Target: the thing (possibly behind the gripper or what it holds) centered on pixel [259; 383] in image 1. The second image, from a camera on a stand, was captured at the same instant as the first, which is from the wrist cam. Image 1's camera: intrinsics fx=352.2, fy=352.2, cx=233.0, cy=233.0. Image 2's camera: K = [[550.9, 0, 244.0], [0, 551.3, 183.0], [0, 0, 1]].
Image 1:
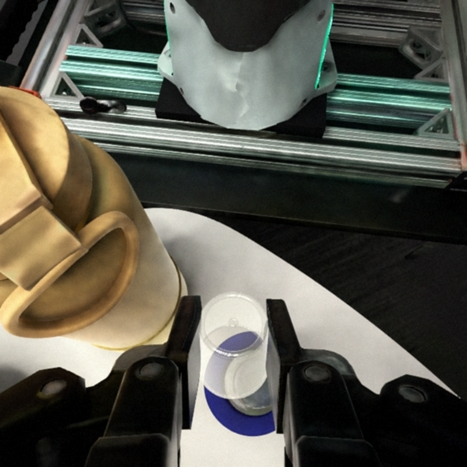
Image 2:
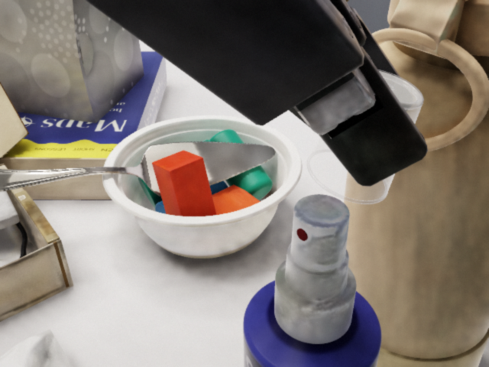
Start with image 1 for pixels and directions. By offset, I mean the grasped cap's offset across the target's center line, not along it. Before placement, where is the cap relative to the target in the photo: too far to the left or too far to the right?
It's too far to the left.

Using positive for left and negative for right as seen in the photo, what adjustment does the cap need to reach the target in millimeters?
-9.9 mm

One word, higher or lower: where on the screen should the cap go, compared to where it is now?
lower

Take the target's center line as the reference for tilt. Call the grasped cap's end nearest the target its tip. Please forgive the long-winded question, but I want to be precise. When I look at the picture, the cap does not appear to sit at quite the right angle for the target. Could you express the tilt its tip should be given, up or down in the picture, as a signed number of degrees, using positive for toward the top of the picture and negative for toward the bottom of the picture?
+16°

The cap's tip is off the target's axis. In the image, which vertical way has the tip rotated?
Down
